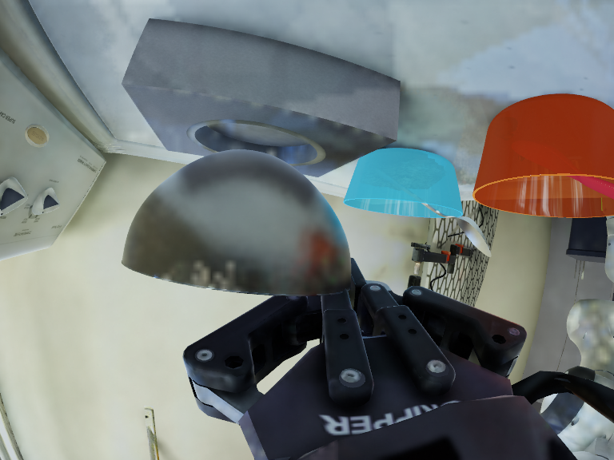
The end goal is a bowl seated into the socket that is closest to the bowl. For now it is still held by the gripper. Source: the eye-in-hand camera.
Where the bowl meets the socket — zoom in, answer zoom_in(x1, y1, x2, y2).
zoom_in(80, 10, 400, 330)
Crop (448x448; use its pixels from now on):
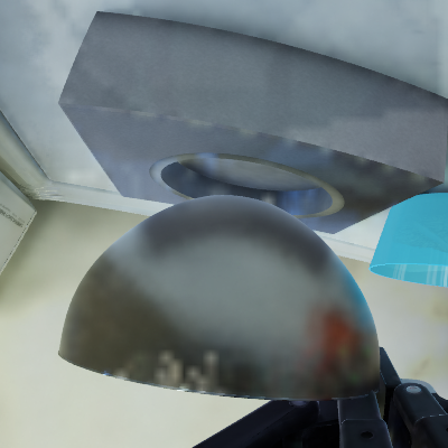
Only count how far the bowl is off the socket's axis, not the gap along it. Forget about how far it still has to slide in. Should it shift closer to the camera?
No
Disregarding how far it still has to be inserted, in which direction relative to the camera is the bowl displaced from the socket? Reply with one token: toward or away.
toward
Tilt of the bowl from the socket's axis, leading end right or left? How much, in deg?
left, 0.7°
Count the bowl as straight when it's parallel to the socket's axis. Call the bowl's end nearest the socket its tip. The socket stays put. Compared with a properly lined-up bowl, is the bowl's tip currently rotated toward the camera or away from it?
The tip is rotated 2.6° away from the camera.
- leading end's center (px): (241, 209)
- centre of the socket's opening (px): (245, 191)
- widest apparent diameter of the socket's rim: 174 px
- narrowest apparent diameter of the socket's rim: 49 px
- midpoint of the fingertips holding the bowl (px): (361, 367)
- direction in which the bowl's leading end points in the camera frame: [0.13, -0.99, 0.07]
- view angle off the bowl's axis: 74.0°
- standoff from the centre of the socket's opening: 14.6 mm
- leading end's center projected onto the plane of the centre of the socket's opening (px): (248, 175)
